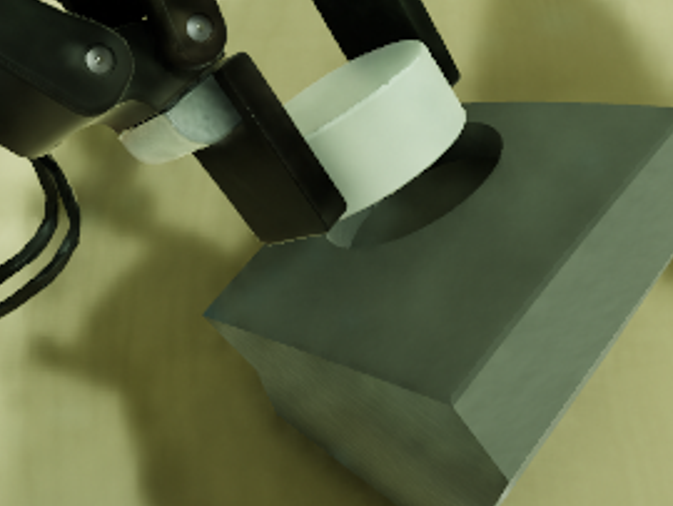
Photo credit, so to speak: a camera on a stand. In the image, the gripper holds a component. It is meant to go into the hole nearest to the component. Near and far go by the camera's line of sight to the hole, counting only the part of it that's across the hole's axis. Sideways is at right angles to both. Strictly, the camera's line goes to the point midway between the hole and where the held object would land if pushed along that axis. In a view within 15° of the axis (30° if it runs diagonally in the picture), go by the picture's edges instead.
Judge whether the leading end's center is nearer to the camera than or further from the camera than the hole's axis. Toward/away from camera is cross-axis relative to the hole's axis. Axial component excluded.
nearer
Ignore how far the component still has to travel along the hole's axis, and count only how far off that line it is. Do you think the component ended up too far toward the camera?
Yes
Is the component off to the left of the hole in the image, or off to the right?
It's off to the left.
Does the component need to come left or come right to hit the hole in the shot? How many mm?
Right, 4.7 mm
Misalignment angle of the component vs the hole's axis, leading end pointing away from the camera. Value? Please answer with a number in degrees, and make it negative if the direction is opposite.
-5.2
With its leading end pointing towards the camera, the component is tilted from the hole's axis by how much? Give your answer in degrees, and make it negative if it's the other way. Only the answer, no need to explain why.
5.2
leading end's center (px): (373, 163)
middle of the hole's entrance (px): (410, 180)
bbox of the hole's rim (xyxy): [324, 121, 502, 248]
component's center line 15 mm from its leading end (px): (336, 108)
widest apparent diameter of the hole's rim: 200 px
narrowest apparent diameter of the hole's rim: 86 px
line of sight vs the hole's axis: 64.0 degrees
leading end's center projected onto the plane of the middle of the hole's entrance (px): (397, 199)
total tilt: 5.2 degrees
